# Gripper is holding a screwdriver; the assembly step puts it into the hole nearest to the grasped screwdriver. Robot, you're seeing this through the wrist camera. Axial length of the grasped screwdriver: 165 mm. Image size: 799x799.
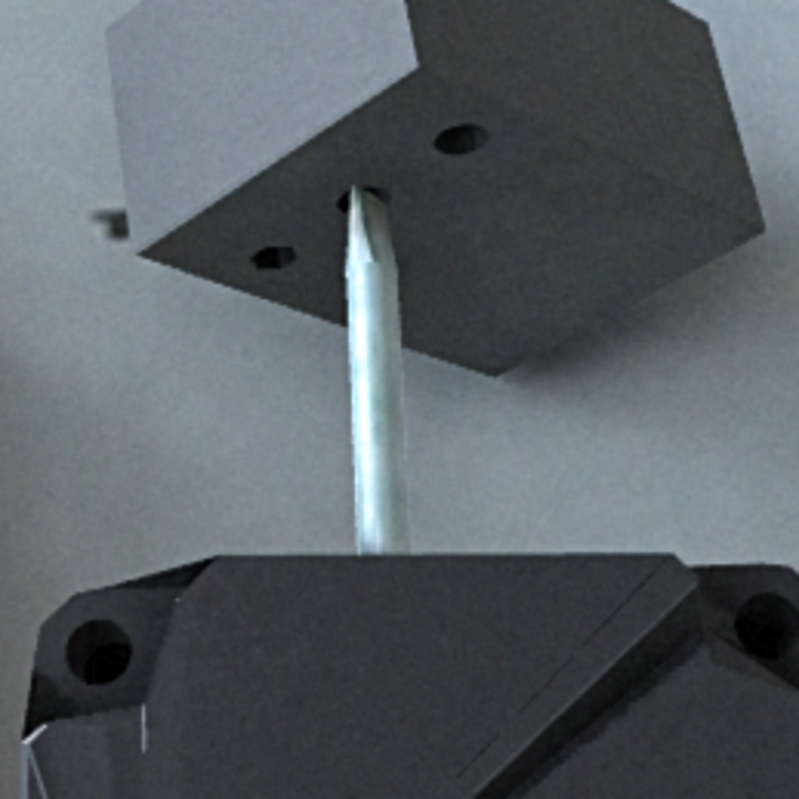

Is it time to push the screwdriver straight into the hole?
Not yet. Swing the screwdriver's rear end 6 degrees right and 11 degrees to the far side, pivoting on its leading end. Move the screwdriver 0.6 mm left and 4.8 mm to the far side. Then slide it straight in.
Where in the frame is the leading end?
[368, 196]
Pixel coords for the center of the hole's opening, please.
[364, 201]
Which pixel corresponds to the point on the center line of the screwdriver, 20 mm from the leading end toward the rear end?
[374, 328]
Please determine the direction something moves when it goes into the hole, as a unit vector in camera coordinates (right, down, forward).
[-0.15, -0.87, 0.47]
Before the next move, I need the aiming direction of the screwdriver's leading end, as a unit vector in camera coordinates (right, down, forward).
[-0.03, -0.78, 0.62]
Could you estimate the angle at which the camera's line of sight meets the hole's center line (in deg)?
60
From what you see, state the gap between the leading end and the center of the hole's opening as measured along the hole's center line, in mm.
2.2
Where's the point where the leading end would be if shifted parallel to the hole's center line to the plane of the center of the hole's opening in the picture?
[365, 180]
